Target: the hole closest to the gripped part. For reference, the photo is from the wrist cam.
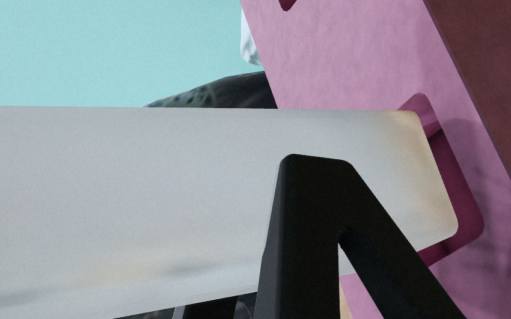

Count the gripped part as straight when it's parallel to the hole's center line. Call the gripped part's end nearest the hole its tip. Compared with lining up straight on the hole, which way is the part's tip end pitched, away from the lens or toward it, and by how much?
Away from the lens, 4.5°
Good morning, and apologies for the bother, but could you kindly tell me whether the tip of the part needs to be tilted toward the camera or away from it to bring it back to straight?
Toward
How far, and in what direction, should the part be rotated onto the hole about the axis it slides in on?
4.9 degrees counterclockwise
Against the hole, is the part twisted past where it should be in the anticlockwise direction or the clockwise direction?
clockwise
